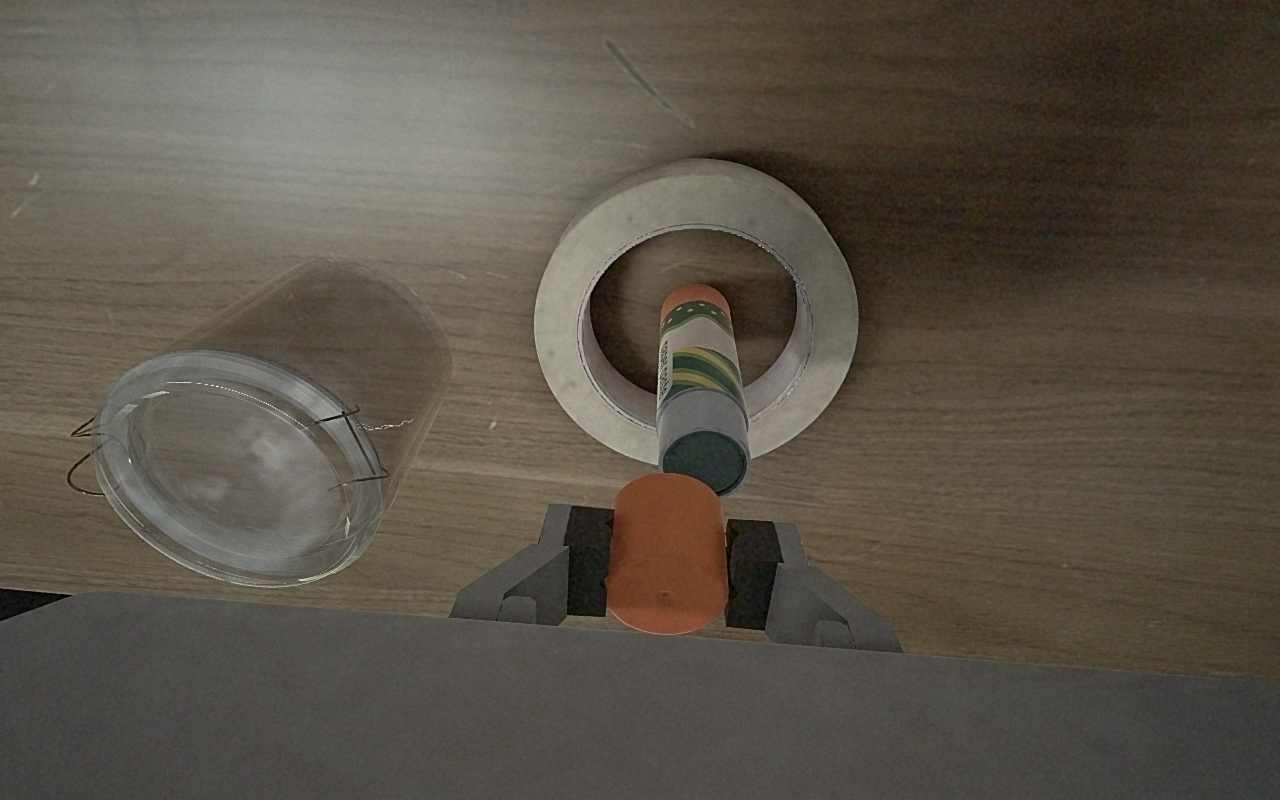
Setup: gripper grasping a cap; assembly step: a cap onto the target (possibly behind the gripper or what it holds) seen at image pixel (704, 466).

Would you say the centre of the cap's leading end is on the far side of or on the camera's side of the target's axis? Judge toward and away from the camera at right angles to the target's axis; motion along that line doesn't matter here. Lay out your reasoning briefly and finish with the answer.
Leading end at (667, 514), target at (704, 466)
Gap along the axis ≈ 20.0 mm
Pushed straight on, it lands at (667, 464)
Its miss has a component of 2.1 px towards the camera
Scale that way ≈ 3.08 px/mm
Offset = 2.1 / 3.08 = 0.7 mm
=> Camera's side

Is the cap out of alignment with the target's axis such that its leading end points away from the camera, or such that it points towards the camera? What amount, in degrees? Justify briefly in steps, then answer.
Leading end at (667, 514)
20 mm back along its center line: (665, 581)
If it were straight, that would be at (665, 576)
The difference has a component of 5.4 px away from the camera
At about 3.4 px/mm, that's 5.4 / 3.4 = 1.6 mm
Its rear end leans asin(1.6 / 20) = 5° that way, so its leading end points towards the camera
=> 5° towards

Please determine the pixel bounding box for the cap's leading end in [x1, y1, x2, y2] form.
[611, 472, 723, 552]

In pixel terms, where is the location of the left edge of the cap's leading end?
(611, 515)

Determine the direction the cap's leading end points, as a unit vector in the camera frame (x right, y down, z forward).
[0.05, -0.58, 0.81]

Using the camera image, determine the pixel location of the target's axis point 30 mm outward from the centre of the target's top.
(709, 545)

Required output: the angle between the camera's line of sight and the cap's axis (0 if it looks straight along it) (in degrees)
45
